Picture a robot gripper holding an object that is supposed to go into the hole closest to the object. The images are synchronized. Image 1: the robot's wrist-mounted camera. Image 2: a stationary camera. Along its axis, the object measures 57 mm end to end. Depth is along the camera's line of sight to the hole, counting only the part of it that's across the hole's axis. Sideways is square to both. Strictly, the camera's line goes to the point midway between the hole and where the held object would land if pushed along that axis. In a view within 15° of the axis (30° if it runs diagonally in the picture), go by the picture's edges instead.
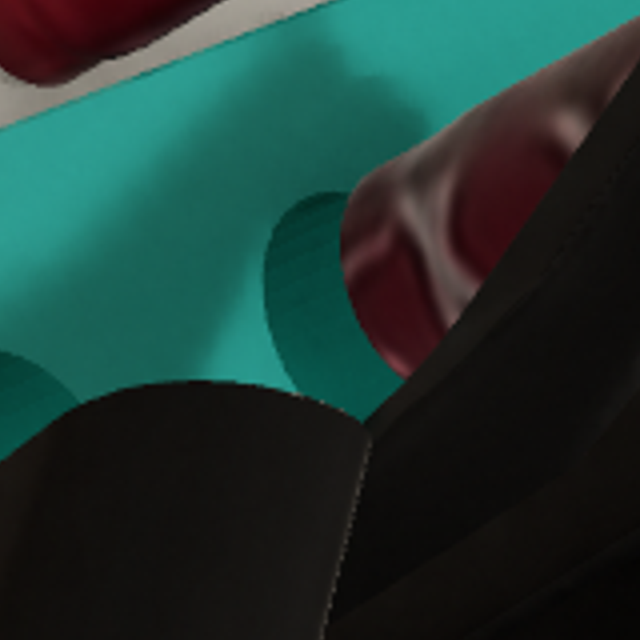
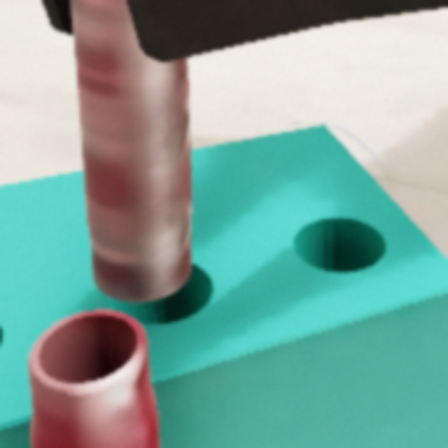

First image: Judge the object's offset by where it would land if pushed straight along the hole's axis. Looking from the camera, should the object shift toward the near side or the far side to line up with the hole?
Near side

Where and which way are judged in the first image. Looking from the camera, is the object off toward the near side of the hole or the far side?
Far side

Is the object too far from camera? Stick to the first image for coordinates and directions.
Yes

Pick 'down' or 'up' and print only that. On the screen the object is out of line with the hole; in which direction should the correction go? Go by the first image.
down

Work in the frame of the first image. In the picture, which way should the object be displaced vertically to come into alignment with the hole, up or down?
Down
